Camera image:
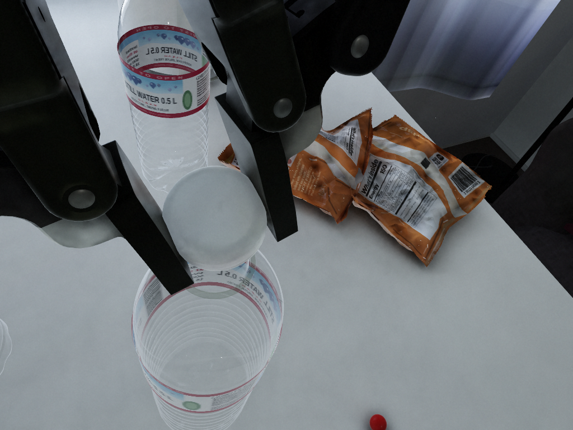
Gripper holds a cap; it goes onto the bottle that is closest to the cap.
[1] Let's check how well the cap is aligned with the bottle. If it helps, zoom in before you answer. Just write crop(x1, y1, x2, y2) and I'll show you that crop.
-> crop(130, 150, 280, 300)
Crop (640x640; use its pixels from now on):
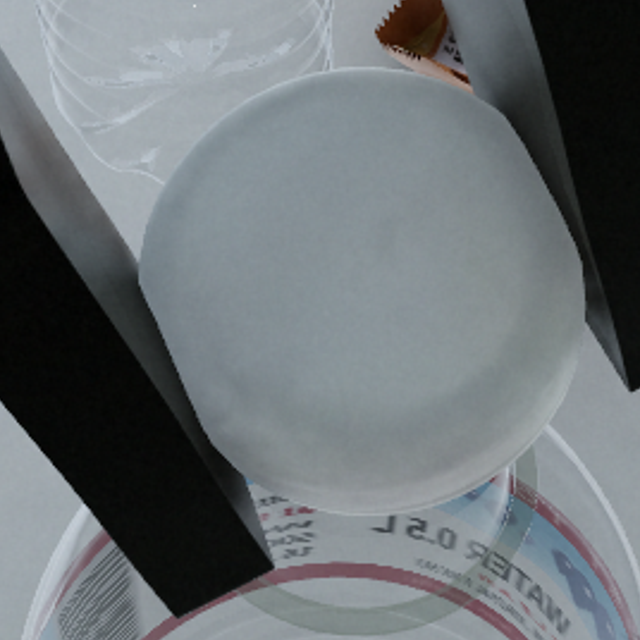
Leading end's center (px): (378, 310)
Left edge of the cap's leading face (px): (169, 303)
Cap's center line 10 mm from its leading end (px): (360, 269)
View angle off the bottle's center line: 31°
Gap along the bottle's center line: 12.1 mm
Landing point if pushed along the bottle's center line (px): (371, 402)

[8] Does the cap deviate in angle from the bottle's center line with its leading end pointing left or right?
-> Right

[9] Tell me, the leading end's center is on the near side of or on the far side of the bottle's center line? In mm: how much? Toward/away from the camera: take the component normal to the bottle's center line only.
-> 0.1 mm to the far side

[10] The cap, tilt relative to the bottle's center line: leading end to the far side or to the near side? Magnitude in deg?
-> 20° to the far side

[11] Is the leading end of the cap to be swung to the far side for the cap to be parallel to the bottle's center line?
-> No
